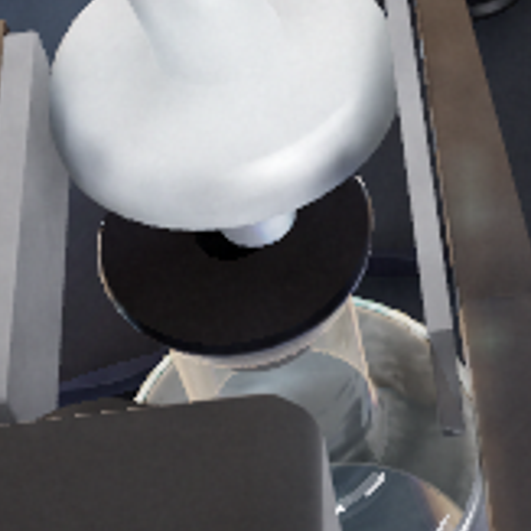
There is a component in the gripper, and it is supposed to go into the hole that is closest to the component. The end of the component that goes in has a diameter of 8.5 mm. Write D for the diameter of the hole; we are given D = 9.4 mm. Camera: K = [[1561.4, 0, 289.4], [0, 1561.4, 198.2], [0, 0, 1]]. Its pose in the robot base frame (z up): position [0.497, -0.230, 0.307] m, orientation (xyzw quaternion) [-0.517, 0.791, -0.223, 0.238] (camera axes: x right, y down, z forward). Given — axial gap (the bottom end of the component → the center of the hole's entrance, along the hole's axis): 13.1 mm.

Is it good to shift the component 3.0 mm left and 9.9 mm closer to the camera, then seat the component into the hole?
No. That move goes the wrong way. Swing the component's upper end 4° closer to the camera, pivoting on its lower end. Move the component 3.0 mm left and 9.9 mm farther from the camera. Then slide it straight in.
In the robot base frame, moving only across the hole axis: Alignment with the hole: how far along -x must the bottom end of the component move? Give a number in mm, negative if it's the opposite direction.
-10.1
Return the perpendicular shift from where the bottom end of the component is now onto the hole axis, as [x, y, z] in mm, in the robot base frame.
[10.1, 1.8, 0.0]
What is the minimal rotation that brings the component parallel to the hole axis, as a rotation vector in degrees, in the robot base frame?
[-1, -4, 0]
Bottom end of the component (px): [257, 219]
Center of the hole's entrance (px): [232, 228]
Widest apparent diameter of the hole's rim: 79 px
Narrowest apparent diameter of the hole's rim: 62 px
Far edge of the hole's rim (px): [224, 198]
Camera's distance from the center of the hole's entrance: 18.6 cm
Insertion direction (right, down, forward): [0.15, 0.60, 0.79]
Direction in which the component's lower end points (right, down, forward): [0.15, 0.65, 0.74]
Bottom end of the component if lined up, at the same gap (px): [212, 159]
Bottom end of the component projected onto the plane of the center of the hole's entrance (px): [276, 286]
